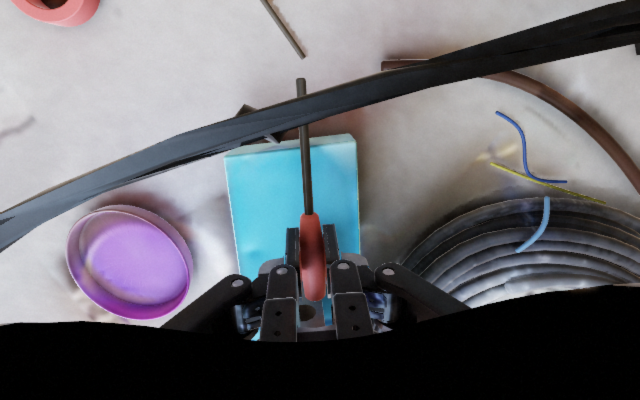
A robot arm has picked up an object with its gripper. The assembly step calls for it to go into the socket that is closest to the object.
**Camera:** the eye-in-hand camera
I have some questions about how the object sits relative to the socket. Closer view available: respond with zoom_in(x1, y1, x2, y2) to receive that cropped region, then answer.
zoom_in(240, 200, 400, 360)
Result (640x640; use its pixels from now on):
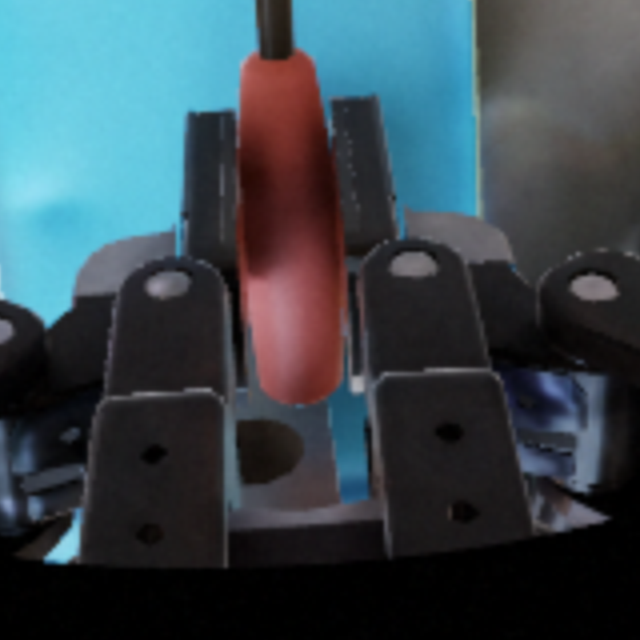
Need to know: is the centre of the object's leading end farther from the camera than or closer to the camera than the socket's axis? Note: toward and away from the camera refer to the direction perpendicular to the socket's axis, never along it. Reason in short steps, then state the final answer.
Leading end at (301, 389), socket at (251, 451)
Gap along the axis ≈ 7.5 mm
Pushed straight in, it lands at (304, 433)
Its miss has a component of 12.2 px farther from the camera
Scale that way ≈ 4.32 px/mm
Offset = 12.2 / 4.32 = 2.8 mm
Answer: Farther
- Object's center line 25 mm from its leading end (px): (290, 232)
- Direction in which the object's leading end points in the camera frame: [0.06, 0.95, 0.31]
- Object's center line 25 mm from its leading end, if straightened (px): (289, 233)
